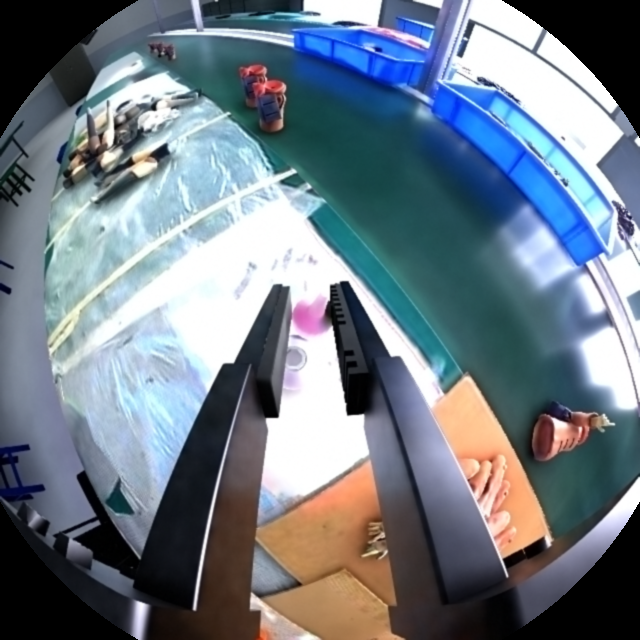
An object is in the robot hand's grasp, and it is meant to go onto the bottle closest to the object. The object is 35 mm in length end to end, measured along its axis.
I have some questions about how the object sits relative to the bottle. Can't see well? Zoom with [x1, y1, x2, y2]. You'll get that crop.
[230, 260, 380, 410]
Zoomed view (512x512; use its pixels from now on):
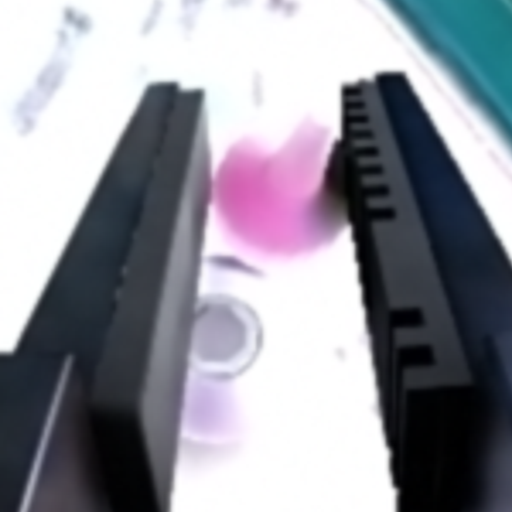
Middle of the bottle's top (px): [216, 332]
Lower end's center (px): [276, 205]
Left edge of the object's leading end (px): [207, 203]
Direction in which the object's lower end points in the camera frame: [-0.14, 0.23, 0.96]

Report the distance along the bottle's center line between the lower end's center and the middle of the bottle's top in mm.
Can't tell exactly from nearly end-on: roughly 21 to 35 mm. A side view would help.
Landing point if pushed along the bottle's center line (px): [275, 261]

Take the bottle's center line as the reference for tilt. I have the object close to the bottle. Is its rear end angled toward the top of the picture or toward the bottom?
Bottom

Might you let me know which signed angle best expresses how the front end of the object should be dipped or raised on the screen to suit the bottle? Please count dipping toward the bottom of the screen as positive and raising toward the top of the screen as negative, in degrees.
+3°

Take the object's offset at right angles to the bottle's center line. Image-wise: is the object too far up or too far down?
Too far up

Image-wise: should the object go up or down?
Down

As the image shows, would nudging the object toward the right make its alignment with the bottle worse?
Yes

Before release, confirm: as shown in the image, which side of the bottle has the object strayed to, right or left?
Right

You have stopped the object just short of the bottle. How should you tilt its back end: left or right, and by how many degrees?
Left, 6°

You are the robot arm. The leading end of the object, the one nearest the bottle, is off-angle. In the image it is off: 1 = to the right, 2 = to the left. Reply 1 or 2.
2
